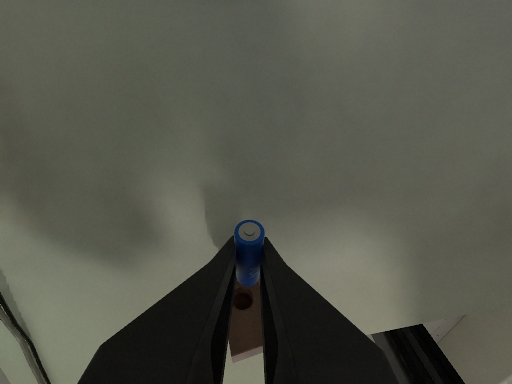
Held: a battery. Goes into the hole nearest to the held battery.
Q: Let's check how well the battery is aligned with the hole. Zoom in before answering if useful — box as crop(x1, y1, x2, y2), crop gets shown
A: crop(190, 190, 320, 320)
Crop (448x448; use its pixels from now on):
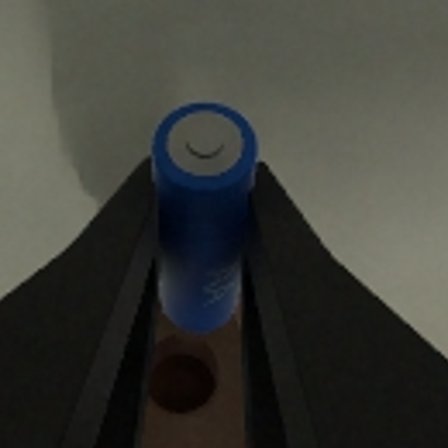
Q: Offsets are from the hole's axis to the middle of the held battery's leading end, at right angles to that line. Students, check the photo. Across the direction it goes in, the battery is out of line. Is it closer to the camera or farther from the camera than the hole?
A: Farther
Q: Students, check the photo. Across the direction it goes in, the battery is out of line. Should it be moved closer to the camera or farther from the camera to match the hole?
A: Closer
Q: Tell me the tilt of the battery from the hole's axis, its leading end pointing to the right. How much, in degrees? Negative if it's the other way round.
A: 0
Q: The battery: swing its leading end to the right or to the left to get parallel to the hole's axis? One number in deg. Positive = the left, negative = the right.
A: 0
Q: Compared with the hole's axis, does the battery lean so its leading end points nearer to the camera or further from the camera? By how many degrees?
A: 0°
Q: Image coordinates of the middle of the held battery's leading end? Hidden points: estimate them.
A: (199, 294)
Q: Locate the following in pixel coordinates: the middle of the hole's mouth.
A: (181, 371)
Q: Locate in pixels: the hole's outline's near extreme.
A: (179, 413)
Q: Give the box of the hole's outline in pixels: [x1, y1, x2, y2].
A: [143, 333, 218, 413]
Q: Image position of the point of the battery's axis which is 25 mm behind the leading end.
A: (201, 229)
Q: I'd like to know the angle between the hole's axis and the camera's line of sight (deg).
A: 18
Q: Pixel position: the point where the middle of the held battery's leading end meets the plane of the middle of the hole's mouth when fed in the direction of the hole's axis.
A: (196, 346)
